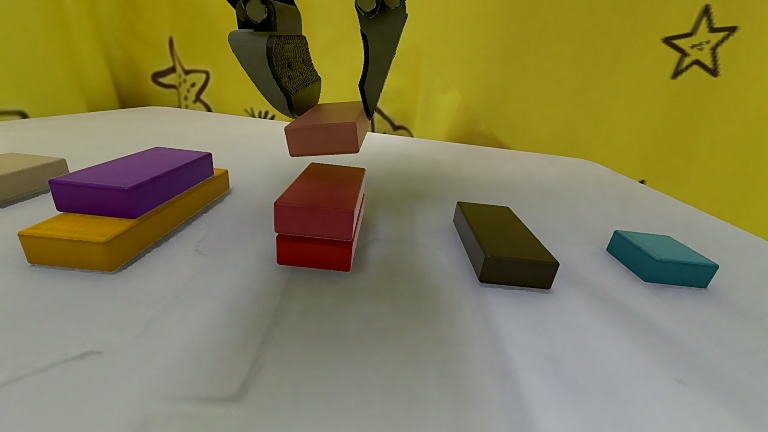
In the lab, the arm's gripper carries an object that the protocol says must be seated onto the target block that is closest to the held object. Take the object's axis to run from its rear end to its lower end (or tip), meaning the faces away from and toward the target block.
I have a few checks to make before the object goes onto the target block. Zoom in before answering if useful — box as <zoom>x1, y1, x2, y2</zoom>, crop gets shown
<zoom>240, 80, 400, 240</zoom>
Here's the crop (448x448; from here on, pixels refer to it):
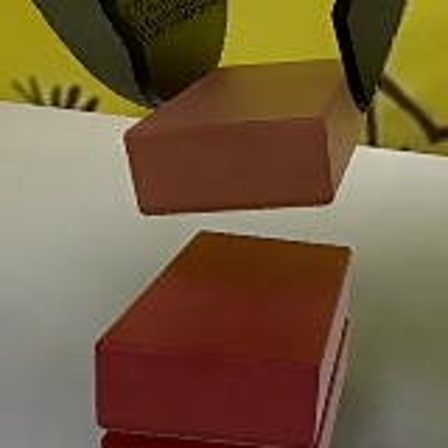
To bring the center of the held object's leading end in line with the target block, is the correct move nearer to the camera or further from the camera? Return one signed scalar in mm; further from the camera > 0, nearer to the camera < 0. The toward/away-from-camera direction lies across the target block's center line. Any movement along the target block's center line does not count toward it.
-24.1
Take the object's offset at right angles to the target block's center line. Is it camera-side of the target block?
No.
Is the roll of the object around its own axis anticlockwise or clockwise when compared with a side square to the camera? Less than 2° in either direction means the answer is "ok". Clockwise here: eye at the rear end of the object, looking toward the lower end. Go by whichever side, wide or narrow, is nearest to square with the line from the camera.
clockwise
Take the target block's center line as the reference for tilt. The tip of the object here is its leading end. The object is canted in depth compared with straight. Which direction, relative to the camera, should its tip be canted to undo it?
Toward the camera
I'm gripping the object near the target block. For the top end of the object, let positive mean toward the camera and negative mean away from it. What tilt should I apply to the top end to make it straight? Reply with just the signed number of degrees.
-2
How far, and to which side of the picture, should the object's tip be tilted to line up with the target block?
11° to the left
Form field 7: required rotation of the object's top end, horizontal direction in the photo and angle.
Right, 11°
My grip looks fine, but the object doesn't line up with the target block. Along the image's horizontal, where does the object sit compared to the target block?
To the right of it.
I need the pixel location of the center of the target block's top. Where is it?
(247, 284)
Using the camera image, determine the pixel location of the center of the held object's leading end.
(271, 162)
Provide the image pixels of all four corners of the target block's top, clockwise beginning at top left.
(196, 227), (354, 245), (322, 368), (87, 342)
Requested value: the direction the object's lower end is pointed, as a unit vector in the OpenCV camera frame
[0.07, 0.88, 0.46]
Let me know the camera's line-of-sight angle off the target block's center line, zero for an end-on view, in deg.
72
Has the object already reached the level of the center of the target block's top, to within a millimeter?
no
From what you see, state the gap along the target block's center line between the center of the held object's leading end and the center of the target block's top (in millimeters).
14.7
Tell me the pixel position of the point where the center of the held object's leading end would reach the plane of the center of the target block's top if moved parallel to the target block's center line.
(267, 243)
